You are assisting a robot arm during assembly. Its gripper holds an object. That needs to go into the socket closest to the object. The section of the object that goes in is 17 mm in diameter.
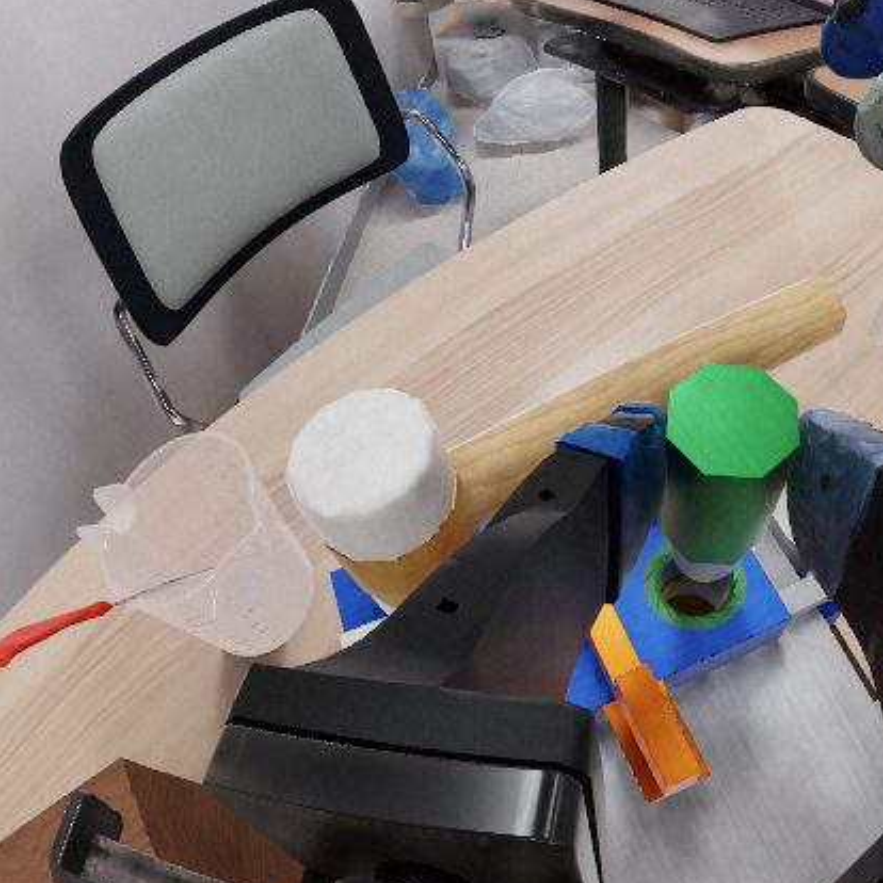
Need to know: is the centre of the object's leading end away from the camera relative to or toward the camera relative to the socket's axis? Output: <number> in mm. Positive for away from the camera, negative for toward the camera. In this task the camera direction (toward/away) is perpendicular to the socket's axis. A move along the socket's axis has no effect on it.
3.1
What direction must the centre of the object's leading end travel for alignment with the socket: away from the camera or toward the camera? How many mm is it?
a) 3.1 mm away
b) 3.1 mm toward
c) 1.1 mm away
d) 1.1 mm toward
b
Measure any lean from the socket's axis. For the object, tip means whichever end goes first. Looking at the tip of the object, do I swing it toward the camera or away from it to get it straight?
Toward
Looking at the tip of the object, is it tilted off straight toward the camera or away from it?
Away
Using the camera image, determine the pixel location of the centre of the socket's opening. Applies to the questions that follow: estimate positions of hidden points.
(695, 581)
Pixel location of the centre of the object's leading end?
(704, 555)
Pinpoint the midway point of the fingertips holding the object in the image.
(725, 410)
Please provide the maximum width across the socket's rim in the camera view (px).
76
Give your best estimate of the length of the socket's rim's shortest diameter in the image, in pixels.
68
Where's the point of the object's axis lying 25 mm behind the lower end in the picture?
(713, 514)
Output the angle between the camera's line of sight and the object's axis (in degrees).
21
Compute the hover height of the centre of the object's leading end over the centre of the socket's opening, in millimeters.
9.8
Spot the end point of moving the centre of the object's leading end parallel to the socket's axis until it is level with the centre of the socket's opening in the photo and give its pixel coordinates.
(701, 571)
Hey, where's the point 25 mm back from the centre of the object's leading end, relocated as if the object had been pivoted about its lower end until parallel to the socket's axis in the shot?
(714, 503)
